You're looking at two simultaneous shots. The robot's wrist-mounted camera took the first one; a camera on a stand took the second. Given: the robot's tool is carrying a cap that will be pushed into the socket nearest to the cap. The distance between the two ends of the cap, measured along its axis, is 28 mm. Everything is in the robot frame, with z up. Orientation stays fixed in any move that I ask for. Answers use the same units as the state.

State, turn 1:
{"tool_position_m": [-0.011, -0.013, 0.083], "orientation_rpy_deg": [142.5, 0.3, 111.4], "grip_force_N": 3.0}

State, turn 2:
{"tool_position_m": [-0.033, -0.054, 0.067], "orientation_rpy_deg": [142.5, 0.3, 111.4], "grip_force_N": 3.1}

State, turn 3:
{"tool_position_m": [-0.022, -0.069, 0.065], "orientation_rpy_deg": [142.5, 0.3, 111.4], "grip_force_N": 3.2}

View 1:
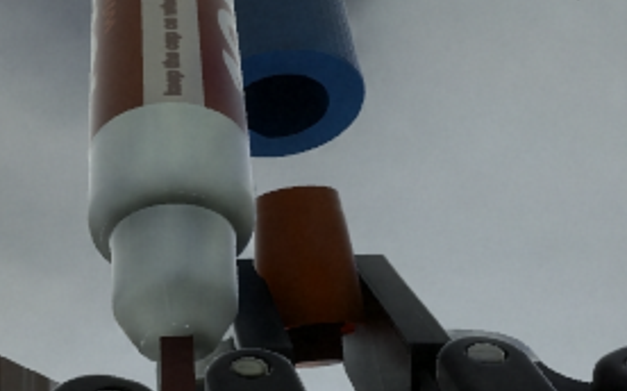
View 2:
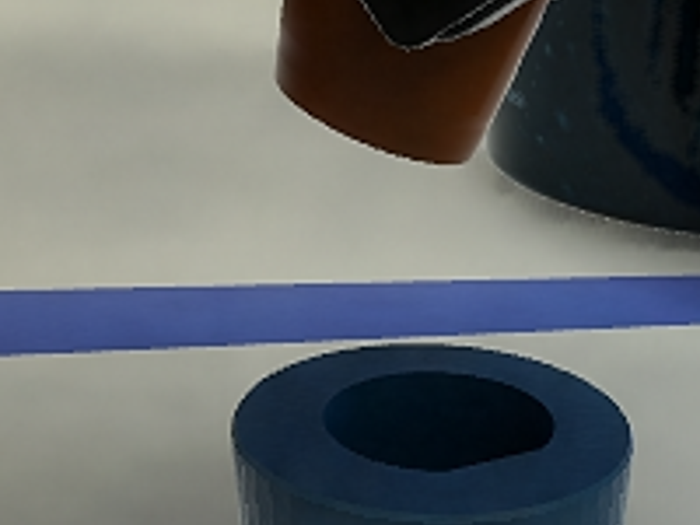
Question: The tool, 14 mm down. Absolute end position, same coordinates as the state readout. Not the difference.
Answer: [-0.022, -0.069, 0.051]
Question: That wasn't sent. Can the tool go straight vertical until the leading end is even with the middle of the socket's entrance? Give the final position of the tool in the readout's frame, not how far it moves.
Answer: [-0.022, -0.069, 0.041]
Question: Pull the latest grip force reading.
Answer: 3.2 N
